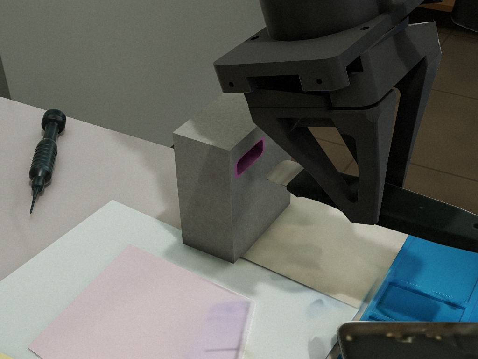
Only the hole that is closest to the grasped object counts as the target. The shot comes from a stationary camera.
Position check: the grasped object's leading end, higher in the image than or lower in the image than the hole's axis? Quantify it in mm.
1.9 mm lower

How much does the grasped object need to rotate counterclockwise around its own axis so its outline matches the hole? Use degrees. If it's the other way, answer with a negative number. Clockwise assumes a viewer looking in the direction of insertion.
-2

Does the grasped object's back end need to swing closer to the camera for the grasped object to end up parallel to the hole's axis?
no

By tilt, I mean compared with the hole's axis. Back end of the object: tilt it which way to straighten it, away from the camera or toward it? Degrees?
Away from the camera, 6°

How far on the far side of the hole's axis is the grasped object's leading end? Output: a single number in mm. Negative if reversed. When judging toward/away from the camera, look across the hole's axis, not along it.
0.8

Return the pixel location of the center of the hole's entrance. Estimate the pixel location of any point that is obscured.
[250, 157]

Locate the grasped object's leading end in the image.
[273, 168]

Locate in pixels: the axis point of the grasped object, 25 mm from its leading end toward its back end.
[312, 181]

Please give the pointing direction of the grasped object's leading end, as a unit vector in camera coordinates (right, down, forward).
[-0.80, -0.28, 0.53]

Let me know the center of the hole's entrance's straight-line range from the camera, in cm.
40.5 cm

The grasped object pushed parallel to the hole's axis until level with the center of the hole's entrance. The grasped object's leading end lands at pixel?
[249, 160]

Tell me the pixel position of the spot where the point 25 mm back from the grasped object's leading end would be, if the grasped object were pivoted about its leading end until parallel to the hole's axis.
[314, 181]
